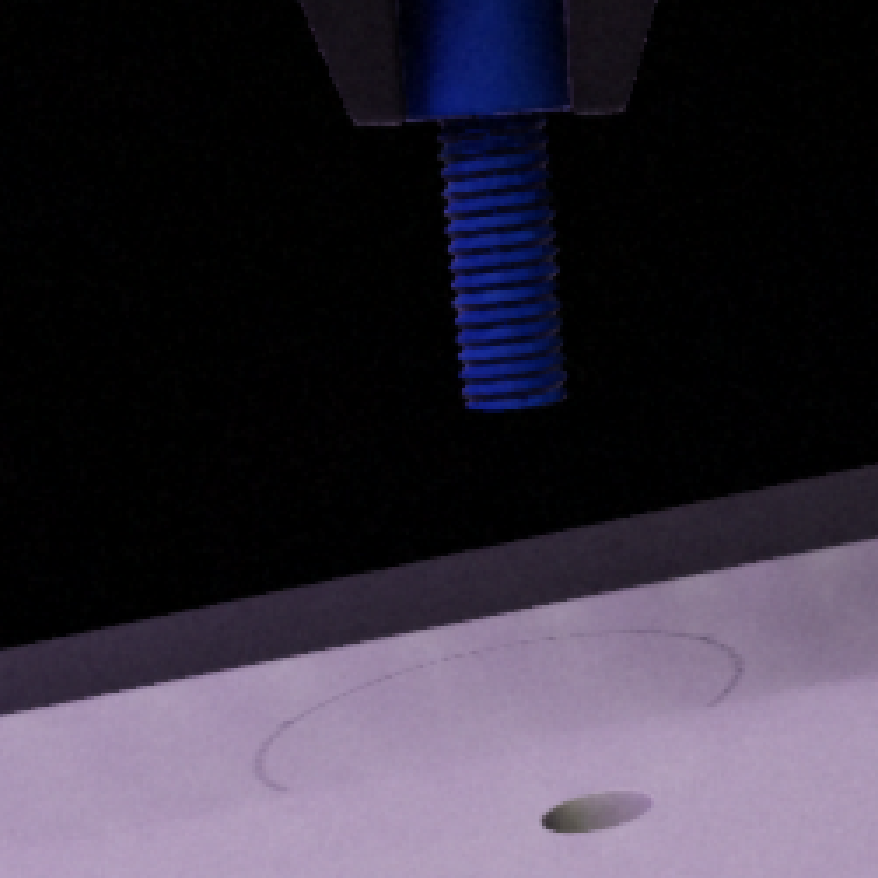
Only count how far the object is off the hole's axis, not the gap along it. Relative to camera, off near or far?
Far

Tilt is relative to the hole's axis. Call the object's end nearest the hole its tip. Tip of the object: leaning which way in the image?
Left
